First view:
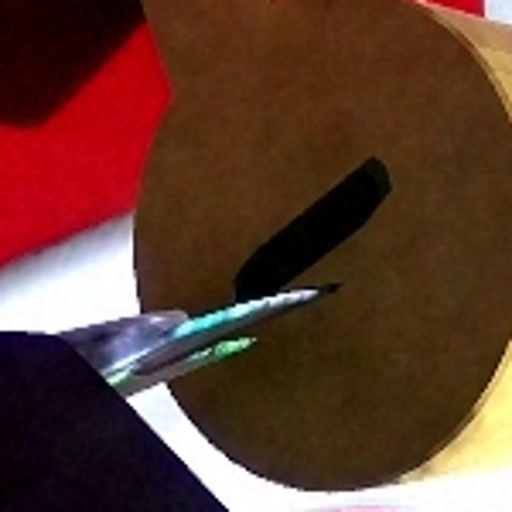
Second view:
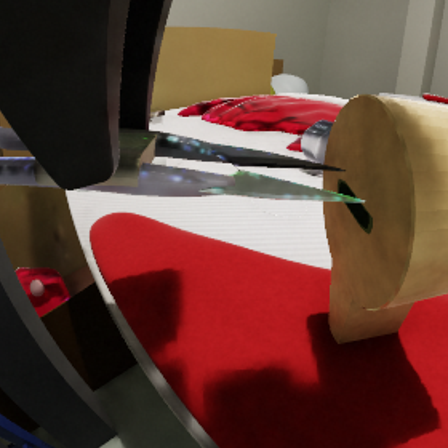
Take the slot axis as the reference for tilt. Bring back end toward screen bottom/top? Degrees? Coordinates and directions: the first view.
Toward screen top, 11.2°

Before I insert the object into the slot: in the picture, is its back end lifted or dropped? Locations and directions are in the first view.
Dropped

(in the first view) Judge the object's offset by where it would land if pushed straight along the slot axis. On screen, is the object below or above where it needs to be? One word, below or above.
below

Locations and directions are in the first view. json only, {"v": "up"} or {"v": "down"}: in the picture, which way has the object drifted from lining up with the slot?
{"v": "down"}

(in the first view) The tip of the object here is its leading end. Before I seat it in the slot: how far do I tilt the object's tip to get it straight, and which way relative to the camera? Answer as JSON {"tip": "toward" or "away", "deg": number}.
{"tip": "toward", "deg": 4.7}

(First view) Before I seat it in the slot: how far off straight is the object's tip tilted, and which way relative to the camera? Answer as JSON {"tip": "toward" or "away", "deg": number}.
{"tip": "away", "deg": 4.7}
